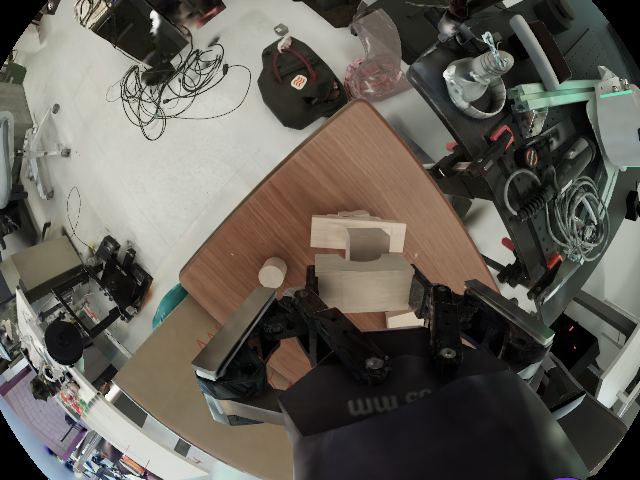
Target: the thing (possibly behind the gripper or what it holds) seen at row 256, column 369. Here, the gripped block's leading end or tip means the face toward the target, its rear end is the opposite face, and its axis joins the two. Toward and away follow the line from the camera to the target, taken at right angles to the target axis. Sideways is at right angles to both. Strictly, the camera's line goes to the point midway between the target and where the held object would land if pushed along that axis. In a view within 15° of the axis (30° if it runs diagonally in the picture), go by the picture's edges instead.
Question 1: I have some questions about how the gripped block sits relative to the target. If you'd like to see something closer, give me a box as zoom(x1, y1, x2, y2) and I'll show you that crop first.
zoom(300, 180, 440, 320)
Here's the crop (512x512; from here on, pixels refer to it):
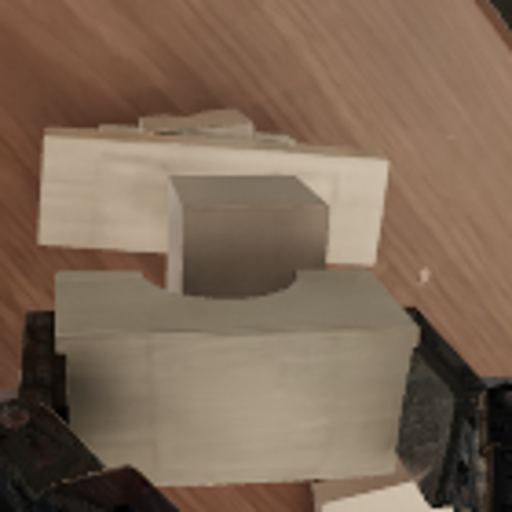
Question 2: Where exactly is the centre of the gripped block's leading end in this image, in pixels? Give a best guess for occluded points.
(212, 339)
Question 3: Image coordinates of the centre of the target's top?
(254, 280)
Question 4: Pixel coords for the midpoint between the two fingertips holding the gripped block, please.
(216, 347)
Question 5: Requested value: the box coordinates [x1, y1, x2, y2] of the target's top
[177, 204, 332, 354]
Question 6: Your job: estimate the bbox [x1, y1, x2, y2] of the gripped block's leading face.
[54, 267, 369, 408]
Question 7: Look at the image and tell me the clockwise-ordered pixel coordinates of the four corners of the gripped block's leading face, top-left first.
(54, 270), (369, 267), (352, 399), (55, 408)
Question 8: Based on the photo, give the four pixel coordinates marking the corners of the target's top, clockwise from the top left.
(181, 204), (332, 204), (321, 350), (177, 354)
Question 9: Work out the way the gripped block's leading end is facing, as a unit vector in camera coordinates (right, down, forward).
[-0.02, -0.29, 0.96]
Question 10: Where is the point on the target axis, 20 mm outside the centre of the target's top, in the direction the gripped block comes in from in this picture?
(275, 316)
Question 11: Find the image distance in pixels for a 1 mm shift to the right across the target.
5.1
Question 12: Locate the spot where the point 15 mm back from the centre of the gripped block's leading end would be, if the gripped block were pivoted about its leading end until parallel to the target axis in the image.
(223, 371)
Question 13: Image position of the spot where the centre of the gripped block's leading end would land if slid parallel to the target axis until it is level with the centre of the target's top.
(210, 335)
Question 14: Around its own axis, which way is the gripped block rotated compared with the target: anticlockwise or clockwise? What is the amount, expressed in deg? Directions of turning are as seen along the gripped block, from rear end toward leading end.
1 degree clockwise
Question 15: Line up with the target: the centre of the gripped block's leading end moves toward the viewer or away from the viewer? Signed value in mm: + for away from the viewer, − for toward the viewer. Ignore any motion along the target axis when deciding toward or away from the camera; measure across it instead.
-7
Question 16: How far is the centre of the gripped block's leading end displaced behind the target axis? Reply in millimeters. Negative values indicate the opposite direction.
+7
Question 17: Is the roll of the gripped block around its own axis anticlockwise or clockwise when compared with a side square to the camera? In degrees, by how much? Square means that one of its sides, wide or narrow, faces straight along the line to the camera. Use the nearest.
23 degrees clockwise
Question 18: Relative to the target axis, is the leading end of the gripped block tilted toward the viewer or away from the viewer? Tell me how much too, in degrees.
3 degrees toward
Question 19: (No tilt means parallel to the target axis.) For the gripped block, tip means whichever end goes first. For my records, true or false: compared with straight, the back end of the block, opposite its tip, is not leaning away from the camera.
False
